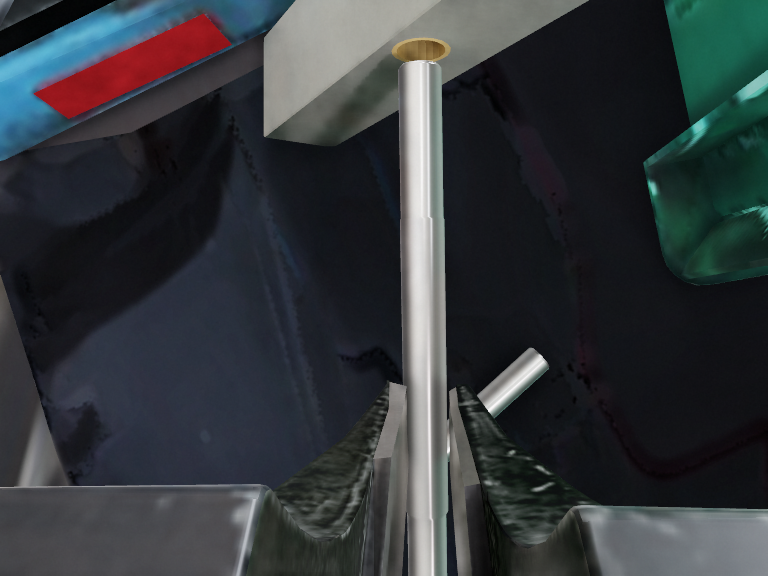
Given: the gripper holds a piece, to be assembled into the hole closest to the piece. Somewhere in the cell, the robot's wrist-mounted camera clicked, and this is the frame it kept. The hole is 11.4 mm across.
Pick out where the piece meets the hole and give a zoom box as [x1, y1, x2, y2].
[310, 0, 580, 270]
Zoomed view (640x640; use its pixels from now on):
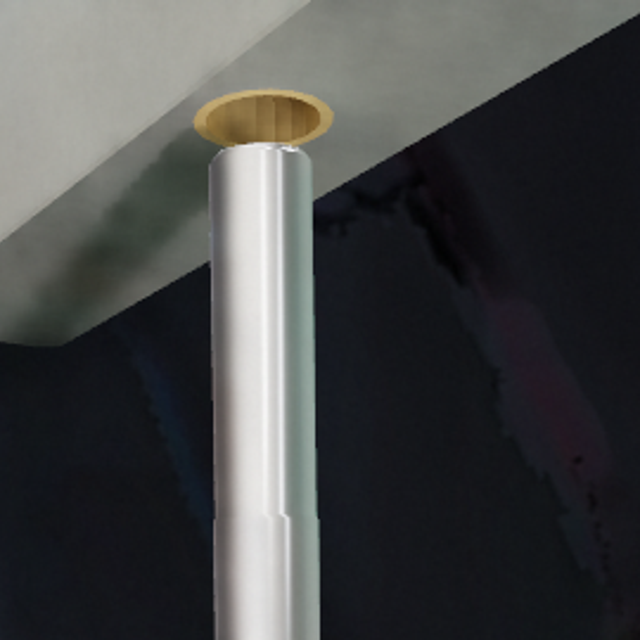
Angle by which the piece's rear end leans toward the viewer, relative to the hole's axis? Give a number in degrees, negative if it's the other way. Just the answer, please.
-7
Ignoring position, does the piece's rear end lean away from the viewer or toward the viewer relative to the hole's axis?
Away
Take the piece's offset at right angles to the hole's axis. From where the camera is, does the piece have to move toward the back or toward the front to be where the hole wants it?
back
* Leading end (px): (260, 155)
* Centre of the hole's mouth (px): (263, 121)
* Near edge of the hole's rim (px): (263, 94)
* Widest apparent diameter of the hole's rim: 115 px
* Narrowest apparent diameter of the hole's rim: 50 px
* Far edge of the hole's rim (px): (263, 145)
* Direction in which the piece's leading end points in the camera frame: [-0.02, -1.00, -0.06]
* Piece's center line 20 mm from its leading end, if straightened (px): (262, 359)
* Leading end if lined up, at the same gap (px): (263, 169)
